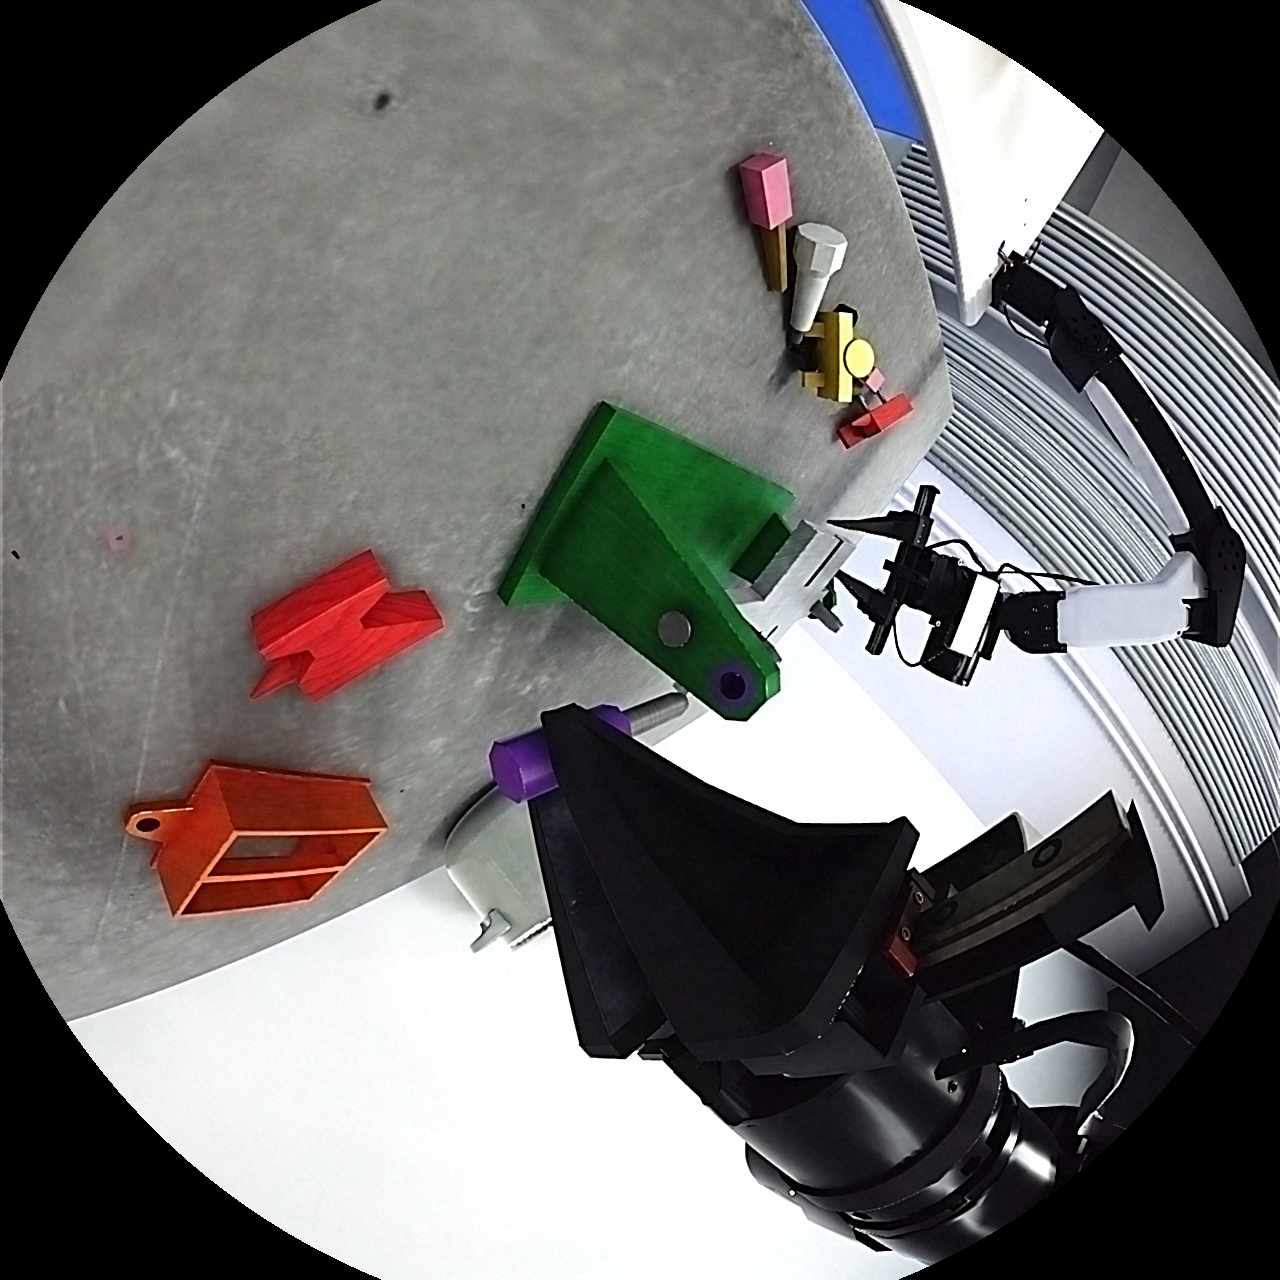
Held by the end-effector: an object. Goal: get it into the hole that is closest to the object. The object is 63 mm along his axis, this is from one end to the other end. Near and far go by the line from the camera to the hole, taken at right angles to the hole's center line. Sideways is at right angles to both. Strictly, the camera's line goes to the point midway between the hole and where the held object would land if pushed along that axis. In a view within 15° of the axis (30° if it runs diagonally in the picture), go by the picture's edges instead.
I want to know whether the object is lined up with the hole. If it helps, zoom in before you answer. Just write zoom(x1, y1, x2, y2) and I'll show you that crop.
zoom(610, 600, 770, 760)
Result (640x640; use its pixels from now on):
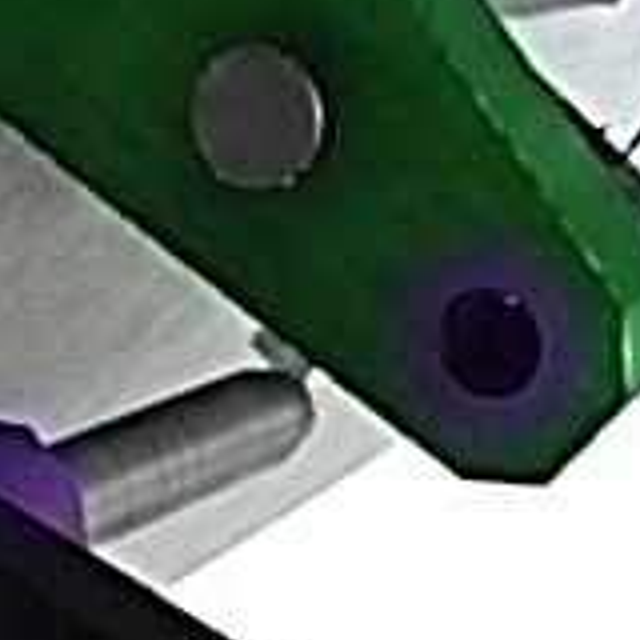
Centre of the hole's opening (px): (489, 343)
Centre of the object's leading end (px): (287, 406)
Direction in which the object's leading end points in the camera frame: [0.68, -0.17, 0.71]
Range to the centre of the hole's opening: 17.3 cm
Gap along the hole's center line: 31.4 mm
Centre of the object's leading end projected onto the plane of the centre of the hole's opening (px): (462, 324)
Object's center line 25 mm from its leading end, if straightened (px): (94, 493)

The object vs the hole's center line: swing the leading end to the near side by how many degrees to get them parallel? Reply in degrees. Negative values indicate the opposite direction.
-8

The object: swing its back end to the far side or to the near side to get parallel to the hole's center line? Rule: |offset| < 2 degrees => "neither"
Near side

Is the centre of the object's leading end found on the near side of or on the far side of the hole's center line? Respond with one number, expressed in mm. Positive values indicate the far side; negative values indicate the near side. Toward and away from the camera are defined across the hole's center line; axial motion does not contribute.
+1.7

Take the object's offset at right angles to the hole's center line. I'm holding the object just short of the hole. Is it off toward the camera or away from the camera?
It's off away from the camera.

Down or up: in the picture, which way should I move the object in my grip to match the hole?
down
